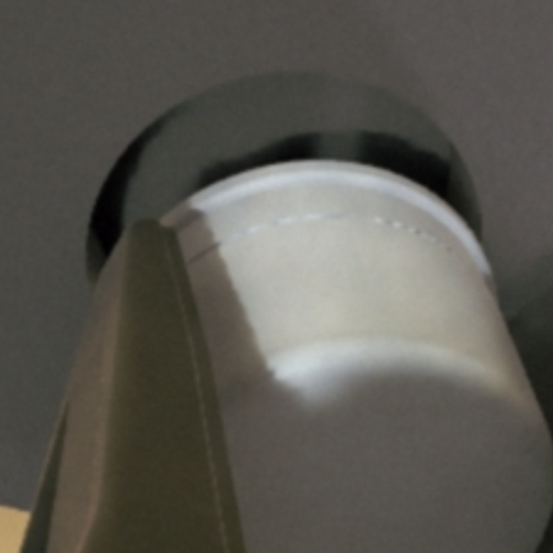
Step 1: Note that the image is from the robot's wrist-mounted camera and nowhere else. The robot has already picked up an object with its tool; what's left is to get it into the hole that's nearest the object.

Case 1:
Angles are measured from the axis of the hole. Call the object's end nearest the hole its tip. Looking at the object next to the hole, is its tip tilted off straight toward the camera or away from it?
Its tip is tilted off toward the camera.

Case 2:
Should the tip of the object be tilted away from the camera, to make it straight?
Yes

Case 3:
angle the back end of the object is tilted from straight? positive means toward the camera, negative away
-5°

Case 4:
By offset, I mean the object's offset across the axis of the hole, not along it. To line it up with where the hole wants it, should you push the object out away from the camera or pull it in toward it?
Pull in

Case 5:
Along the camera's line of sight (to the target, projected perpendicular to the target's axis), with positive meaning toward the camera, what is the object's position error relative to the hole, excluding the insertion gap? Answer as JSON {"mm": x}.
{"mm": -3.4}
